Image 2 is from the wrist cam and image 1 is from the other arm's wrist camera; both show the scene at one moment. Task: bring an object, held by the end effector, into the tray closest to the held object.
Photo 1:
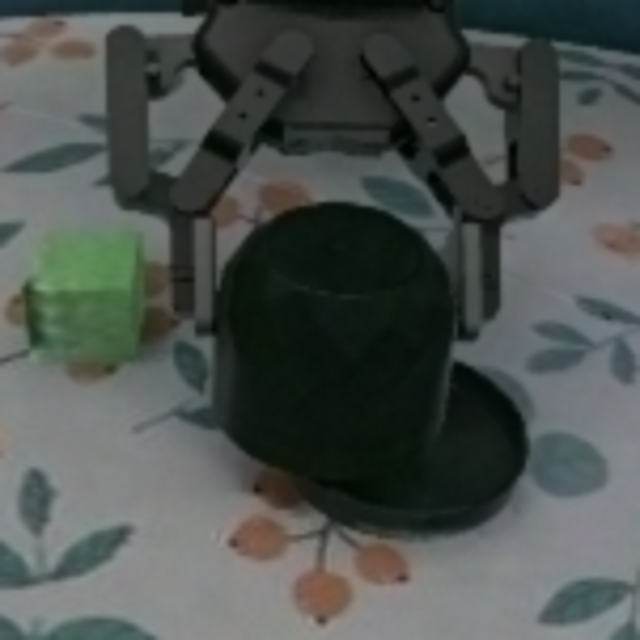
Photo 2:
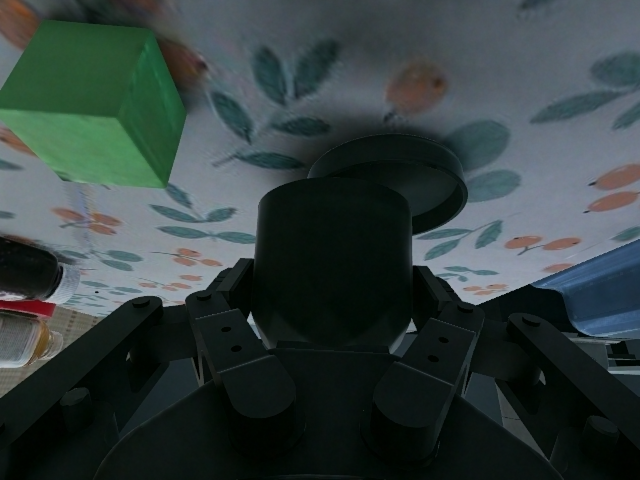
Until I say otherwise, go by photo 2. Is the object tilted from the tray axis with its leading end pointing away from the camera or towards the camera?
towards
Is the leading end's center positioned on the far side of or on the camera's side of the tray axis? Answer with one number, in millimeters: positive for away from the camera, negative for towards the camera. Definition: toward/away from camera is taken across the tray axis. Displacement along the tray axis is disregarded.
-7
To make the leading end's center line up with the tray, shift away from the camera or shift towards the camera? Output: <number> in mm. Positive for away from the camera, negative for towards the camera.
+7
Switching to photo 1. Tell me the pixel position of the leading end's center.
[328, 396]
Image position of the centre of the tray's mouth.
[404, 425]
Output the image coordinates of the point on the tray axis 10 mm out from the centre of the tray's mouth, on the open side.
[408, 405]
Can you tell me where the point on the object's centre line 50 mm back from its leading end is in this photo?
[339, 288]
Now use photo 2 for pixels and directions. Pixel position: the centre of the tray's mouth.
[382, 208]
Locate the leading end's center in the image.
[333, 218]
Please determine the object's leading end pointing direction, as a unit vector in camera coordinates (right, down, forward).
[0.05, -0.93, 0.36]
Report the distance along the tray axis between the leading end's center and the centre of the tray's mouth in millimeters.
9 mm
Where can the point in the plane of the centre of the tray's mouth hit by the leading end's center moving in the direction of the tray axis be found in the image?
[334, 202]
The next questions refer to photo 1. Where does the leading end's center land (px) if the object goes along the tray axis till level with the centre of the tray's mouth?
[326, 414]
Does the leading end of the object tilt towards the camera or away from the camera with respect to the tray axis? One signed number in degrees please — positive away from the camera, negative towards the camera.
+2
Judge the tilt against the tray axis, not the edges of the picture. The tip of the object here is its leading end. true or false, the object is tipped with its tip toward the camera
false
